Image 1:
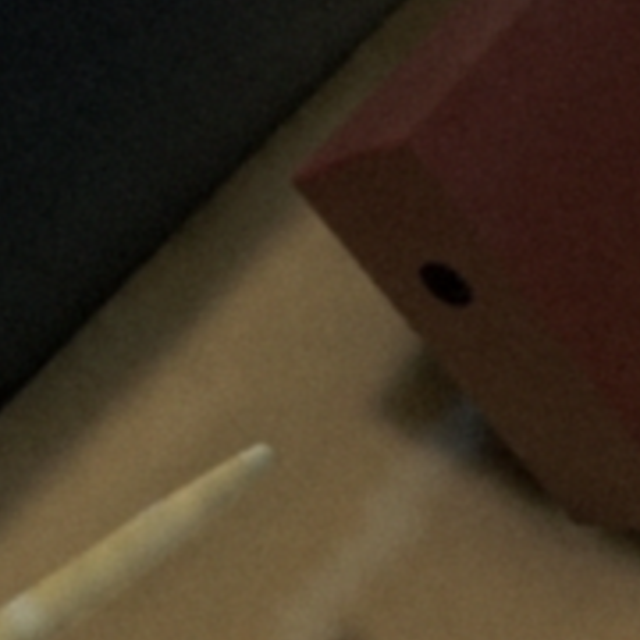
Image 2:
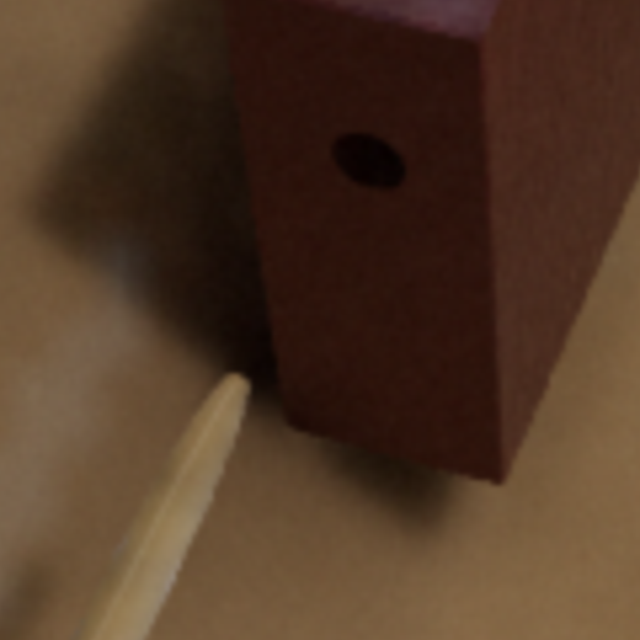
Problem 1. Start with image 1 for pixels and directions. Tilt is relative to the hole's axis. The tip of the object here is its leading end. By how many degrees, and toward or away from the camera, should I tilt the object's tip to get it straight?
12 degrees, toward the camera.

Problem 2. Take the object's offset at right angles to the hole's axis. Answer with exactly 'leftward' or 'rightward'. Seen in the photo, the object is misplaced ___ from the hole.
leftward

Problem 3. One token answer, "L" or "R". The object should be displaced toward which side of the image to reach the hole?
R

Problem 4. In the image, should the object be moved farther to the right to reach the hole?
Yes

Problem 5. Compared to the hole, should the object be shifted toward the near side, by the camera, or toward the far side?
Toward the far side, 2 mm.

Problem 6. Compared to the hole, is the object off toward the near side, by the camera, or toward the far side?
Toward the near side, 2 mm.

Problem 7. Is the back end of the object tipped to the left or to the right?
left

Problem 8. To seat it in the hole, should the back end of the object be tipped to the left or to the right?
right
